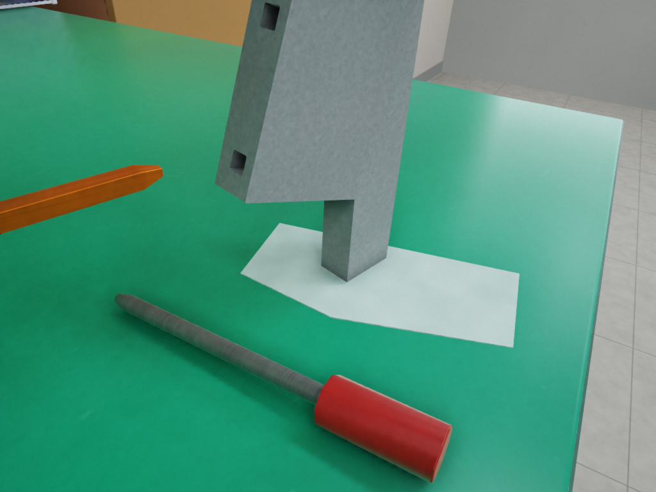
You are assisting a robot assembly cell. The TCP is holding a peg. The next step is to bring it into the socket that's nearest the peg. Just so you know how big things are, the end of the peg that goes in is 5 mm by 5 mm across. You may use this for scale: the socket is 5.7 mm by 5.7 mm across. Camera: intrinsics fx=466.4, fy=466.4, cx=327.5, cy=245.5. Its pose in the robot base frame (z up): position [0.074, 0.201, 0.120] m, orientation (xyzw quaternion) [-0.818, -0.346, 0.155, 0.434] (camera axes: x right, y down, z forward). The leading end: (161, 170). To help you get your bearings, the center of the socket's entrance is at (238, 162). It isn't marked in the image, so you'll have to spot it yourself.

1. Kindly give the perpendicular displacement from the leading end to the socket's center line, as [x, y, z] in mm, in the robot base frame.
[6.8, 1.7, 4.8]
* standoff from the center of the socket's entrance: 18 mm
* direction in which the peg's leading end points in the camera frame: [0.74, -0.37, 0.57]
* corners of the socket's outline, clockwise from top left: (233, 149), (246, 156), (242, 176), (229, 169)
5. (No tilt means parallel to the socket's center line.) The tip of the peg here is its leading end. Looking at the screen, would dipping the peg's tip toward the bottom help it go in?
Yes
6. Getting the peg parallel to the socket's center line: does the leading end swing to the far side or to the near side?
far side
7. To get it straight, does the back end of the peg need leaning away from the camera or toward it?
Toward the camera
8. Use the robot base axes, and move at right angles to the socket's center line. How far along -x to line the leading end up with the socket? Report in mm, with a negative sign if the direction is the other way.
-7
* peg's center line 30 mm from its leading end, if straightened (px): (27, 167)
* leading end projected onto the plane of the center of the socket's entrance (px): (219, 172)
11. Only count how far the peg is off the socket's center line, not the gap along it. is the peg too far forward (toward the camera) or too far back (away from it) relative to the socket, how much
too far back, 8 mm
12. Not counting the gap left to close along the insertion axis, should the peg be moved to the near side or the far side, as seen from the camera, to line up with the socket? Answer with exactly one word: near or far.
near
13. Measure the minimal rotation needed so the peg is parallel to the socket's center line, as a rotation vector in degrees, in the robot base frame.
[-19, 1, 3]
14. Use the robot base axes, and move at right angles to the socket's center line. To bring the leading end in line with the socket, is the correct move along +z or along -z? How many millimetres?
+z, 5 mm
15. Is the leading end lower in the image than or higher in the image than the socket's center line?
lower
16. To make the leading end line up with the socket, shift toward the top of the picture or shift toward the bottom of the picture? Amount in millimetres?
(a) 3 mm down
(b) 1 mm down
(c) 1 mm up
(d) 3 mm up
d
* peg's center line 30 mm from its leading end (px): (31, 208)
